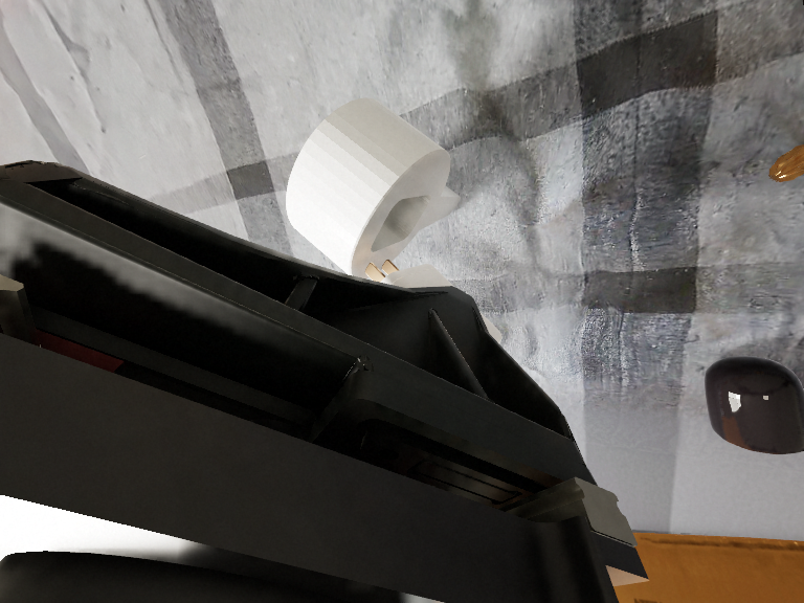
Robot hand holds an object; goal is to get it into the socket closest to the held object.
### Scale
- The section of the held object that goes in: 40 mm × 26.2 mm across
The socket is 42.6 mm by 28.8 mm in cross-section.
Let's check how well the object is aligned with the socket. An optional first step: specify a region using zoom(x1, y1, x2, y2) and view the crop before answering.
zoom(260, 160, 480, 380)
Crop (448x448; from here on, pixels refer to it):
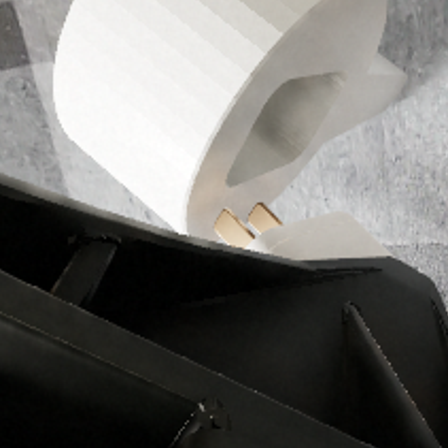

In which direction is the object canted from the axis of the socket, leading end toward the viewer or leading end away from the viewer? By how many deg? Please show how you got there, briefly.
If it were straight, the object would be seen about 74° from end-on
It's seen about 67° from end-on
Its back end leans 74 - 67 = 7° toward the viewer, so its leading end points away from the viewer
Final answer: away, 7°

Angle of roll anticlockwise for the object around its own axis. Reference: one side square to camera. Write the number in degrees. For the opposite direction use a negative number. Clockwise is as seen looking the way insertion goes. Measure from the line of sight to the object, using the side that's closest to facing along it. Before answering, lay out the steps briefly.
Across its leading end, its midline runs from (230, 222) to (243, 203)
Square to the camera, that would run from (227, 222) to (246, 203)
So it's rolled about 32° anticlockwise
Final answer: 32

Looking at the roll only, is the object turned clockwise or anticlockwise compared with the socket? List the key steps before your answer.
Across its leading end, its midline runs from (230, 222) to (243, 203)
Matched to the socket, that would run from (231, 222) to (243, 203)
So it's rolled about 2° clockwise
Final answer: clockwise

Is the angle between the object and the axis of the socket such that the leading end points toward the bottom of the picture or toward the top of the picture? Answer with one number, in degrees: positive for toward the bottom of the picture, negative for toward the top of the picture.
-5

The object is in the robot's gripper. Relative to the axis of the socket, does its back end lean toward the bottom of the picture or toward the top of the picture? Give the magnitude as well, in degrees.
down, 5°

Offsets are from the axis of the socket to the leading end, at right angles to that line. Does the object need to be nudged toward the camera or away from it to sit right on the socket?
Away from it

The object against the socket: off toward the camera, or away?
toward the camera

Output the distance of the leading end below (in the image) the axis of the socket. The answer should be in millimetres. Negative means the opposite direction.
23.4

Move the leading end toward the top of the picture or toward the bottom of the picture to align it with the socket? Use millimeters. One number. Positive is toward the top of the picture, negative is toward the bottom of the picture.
23.4
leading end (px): (236, 213)
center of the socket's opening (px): (290, 127)
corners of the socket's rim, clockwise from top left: (276, 80), (354, 68), (299, 159), (217, 193)
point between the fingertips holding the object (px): (338, 303)
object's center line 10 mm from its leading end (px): (265, 243)
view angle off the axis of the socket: 73°
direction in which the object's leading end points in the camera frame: [-0.66, -0.71, 0.25]
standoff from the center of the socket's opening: 4.9 mm
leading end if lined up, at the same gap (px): (306, 139)
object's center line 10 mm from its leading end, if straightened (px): (269, 240)
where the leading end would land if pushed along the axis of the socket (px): (221, 199)
